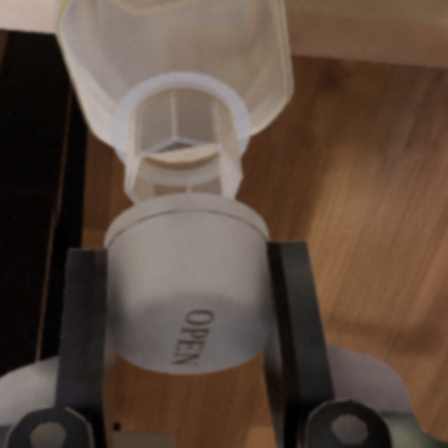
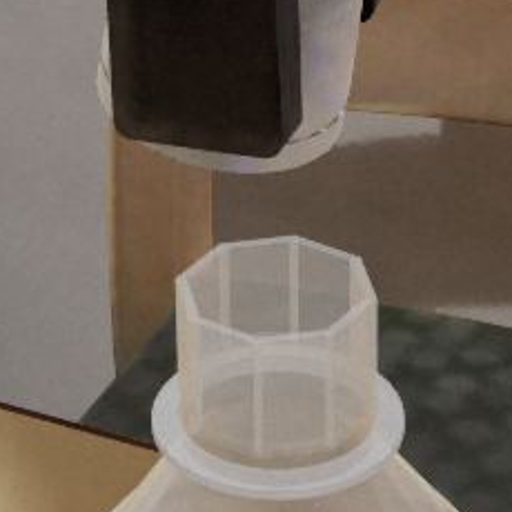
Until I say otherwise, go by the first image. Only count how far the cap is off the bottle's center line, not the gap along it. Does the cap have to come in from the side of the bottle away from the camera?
No
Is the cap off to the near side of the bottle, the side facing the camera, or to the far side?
near
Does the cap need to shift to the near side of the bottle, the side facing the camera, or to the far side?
far
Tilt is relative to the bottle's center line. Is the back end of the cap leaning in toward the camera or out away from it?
away
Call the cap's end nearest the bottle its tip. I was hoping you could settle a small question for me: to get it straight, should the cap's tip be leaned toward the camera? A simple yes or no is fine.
No
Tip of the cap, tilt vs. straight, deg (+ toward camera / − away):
11.2°
